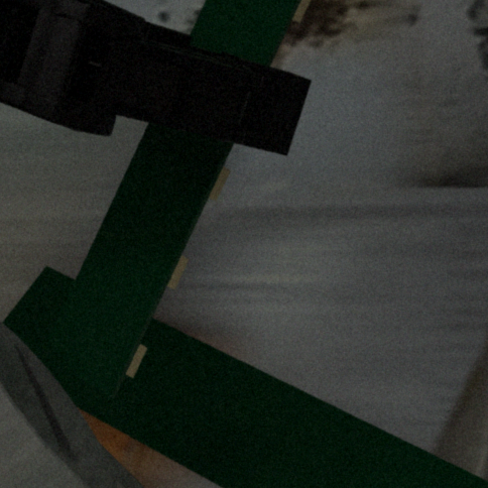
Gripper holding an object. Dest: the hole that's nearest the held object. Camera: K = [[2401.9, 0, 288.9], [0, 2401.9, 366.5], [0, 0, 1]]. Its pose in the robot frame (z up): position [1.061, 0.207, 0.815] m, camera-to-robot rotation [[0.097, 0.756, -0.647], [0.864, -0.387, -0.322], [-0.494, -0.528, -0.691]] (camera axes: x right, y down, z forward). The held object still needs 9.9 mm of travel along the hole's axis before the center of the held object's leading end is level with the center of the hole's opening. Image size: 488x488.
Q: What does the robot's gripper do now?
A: Tilt the object's tail end 27.8° down in the image and 4.3° towards the camera, pivoting on its leading end. Then push it straight in.
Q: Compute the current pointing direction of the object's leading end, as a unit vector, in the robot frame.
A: [0.60, -0.74, -0.31]
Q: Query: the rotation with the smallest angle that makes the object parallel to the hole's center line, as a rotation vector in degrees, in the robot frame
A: [-17, -5, -21]
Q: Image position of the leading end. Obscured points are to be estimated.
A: (79, 377)
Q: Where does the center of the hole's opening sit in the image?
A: (45, 402)
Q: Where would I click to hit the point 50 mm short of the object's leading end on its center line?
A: (172, 178)
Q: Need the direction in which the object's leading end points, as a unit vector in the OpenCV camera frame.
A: [-0.43, 0.90, 0.06]
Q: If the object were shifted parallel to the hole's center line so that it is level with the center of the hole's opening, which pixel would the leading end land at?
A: (45, 403)
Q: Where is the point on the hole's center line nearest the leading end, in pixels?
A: (79, 376)
